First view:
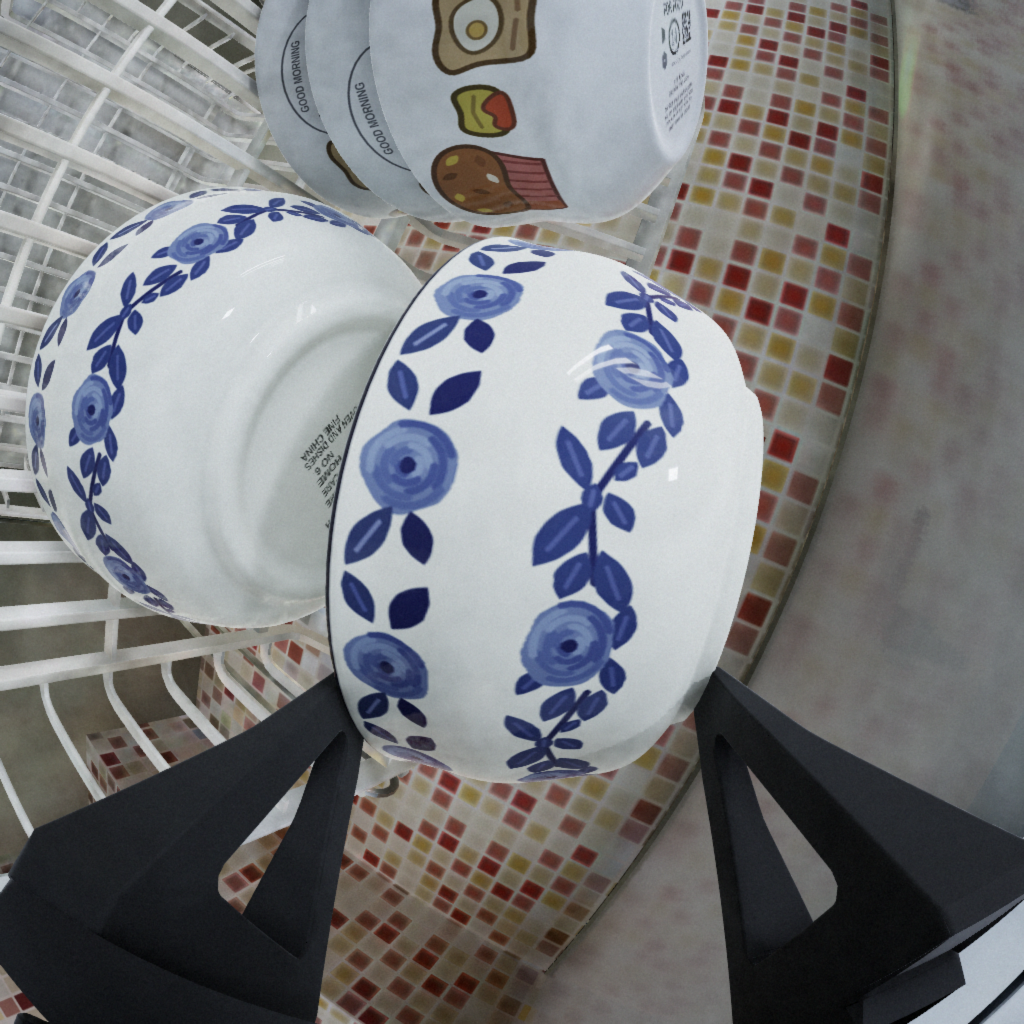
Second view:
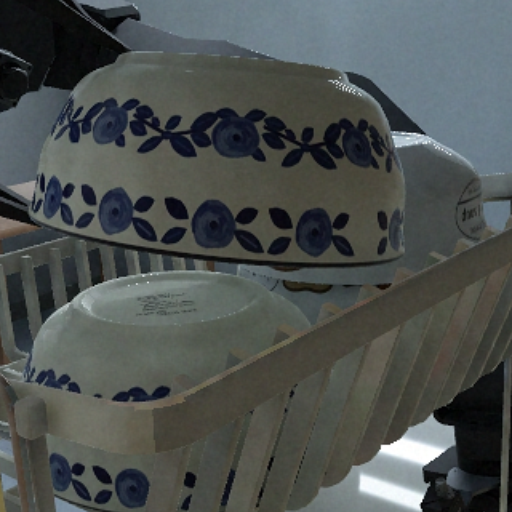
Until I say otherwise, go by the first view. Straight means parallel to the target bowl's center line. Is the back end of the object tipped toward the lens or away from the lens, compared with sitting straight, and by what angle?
Away from the lens, 2.8°

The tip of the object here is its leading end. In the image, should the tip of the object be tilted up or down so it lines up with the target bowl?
up

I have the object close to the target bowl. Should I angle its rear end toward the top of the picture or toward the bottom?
Bottom

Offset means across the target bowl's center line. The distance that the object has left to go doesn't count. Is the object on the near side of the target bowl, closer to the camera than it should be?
No

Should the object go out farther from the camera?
No

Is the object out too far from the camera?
Yes
